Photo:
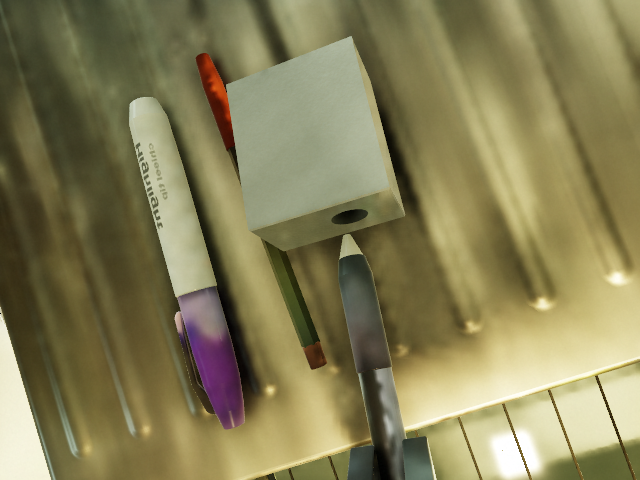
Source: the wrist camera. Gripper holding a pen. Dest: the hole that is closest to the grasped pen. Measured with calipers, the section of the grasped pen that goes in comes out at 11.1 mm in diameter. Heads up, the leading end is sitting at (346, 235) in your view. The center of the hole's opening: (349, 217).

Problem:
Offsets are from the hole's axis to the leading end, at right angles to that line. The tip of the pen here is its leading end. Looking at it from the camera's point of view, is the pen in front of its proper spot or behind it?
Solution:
behind
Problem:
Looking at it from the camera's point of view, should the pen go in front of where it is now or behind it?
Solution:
front
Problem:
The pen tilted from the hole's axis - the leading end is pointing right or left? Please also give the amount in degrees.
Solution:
right, 0.5°
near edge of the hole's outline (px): (348, 210)
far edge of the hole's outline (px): (350, 223)
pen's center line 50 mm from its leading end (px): (379, 391)
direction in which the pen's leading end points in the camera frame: [-0.18, -0.94, 0.30]
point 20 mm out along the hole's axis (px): (362, 276)
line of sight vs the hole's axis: 69.7°
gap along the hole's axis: 4 mm
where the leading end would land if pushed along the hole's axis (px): (344, 224)
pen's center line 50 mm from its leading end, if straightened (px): (380, 390)
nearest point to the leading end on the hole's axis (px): (352, 228)
